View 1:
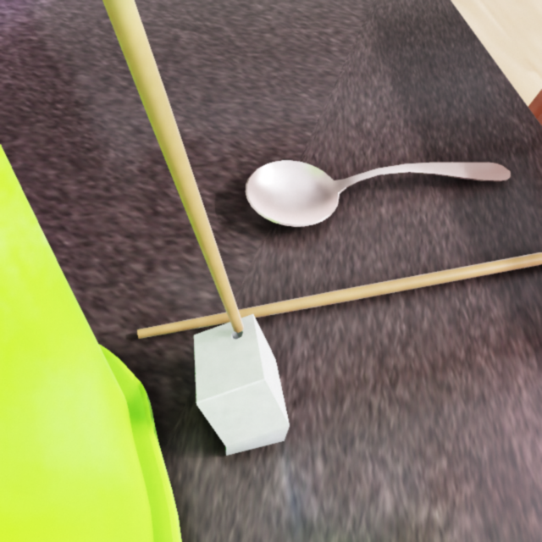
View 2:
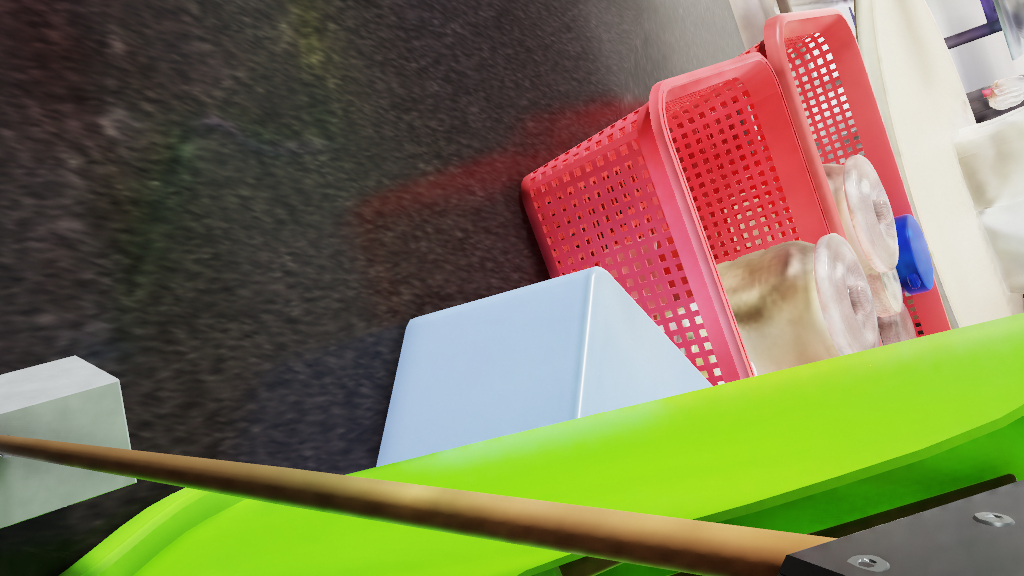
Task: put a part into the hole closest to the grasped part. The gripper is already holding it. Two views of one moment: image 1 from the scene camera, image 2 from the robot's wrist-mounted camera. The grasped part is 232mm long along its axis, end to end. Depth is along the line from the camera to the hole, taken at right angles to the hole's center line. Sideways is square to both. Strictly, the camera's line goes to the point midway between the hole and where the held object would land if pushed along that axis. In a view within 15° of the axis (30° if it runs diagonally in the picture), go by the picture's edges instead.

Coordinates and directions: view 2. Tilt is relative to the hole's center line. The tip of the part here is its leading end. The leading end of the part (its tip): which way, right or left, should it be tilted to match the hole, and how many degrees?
Right, 10°
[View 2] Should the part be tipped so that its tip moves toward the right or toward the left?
Its tip should move toward the right.
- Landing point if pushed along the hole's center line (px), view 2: [0, 442]
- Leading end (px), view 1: [238, 328]
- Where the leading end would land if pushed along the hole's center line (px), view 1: [240, 331]
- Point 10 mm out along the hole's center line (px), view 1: [228, 318]
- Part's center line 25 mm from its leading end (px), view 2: [57, 452]
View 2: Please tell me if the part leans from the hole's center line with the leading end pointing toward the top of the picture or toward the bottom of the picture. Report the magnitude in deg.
Down, 8°
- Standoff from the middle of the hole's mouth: 1.7 mm
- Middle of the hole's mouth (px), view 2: [7, 446]
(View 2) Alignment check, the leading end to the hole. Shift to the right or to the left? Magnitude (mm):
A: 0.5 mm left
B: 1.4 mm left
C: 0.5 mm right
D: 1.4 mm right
D
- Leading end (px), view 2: [3, 444]
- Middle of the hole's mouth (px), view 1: [237, 334]
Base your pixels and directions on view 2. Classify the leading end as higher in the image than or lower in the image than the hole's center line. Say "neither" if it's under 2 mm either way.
neither
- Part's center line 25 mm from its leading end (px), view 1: [225, 291]
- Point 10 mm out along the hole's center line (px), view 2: [21, 457]
